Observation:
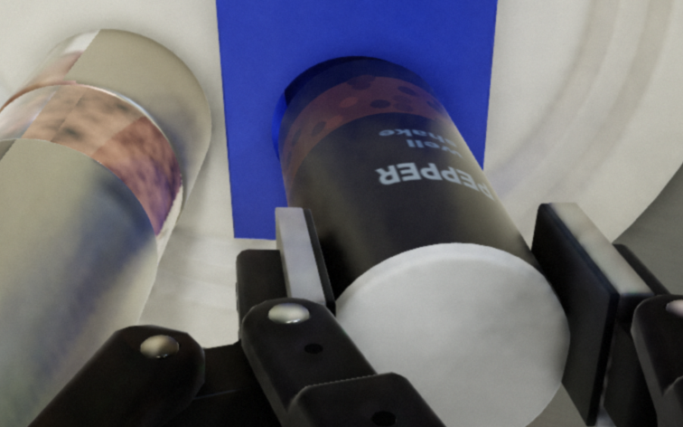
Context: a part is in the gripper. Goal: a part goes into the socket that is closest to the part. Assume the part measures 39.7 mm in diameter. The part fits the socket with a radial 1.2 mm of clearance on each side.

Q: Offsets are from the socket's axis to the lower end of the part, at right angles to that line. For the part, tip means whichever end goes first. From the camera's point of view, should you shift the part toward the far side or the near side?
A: The far side
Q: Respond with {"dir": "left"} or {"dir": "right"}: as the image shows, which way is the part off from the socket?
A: {"dir": "right"}
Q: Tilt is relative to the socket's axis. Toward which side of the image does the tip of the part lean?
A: Left
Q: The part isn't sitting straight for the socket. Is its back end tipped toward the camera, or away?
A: Toward
